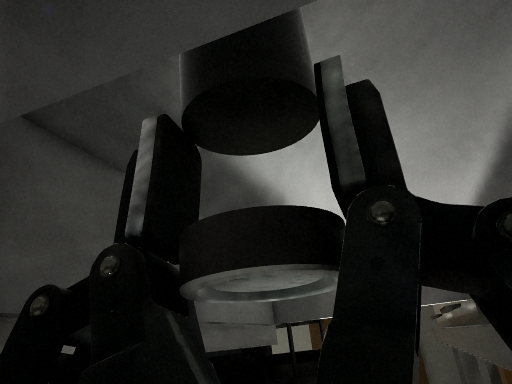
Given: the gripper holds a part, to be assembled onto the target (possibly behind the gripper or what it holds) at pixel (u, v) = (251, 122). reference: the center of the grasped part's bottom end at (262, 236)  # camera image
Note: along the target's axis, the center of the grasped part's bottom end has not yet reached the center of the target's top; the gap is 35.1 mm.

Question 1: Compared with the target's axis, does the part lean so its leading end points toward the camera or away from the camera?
away
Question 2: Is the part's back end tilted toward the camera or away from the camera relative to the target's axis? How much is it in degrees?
toward, 2°
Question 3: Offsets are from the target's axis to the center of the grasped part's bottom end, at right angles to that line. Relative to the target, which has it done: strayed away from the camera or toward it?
toward
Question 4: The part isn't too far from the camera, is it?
No, it isn't.
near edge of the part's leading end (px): (258, 206)
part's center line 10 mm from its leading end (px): (266, 276)
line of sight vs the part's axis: 73°
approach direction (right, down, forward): [-0.10, -0.92, 0.38]
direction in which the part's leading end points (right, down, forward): [-0.08, -0.91, 0.41]
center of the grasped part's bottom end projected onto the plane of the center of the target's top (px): (249, 116)
